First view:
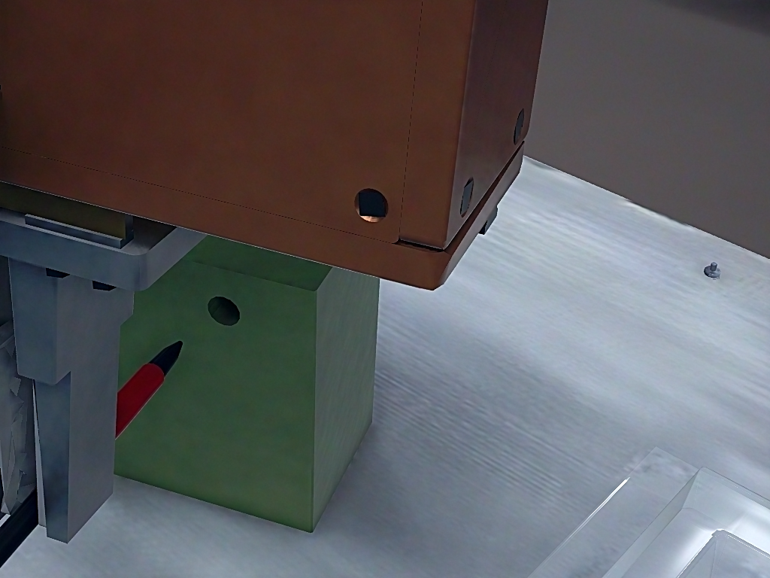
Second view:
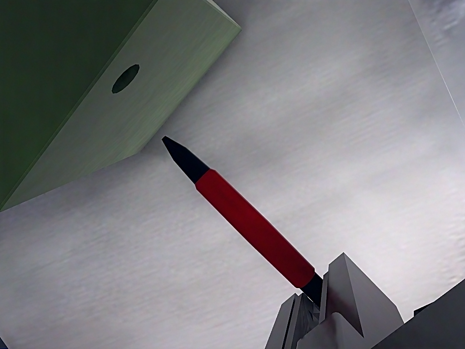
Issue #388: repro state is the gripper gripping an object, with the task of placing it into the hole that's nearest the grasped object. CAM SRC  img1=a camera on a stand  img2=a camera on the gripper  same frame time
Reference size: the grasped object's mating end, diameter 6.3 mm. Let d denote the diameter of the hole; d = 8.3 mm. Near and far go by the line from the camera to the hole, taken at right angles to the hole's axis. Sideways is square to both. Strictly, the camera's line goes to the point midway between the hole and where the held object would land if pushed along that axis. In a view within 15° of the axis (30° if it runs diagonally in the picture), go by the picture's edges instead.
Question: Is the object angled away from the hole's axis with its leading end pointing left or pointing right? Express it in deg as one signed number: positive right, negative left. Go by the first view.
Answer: 2
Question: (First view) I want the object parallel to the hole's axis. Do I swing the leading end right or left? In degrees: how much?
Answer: Left, 2°
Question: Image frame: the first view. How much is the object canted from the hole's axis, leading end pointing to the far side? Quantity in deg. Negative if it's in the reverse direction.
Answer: 1
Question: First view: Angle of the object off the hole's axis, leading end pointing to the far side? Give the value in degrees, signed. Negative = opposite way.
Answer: 1
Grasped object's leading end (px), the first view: (180, 342)
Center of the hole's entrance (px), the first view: (223, 311)
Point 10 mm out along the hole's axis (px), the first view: (204, 335)
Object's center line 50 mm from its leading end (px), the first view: (56, 483)
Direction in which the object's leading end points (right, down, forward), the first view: [0.35, -0.51, 0.79]
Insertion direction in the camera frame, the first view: [0.33, -0.54, 0.77]
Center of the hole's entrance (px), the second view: (125, 79)
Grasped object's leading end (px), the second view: (163, 137)
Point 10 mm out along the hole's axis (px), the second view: (160, 110)
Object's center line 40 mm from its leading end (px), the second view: (293, 266)
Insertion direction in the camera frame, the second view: [-0.73, -0.68, -0.02]
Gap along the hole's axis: 14 mm
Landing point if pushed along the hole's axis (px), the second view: (115, 93)
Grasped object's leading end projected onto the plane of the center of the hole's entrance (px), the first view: (208, 307)
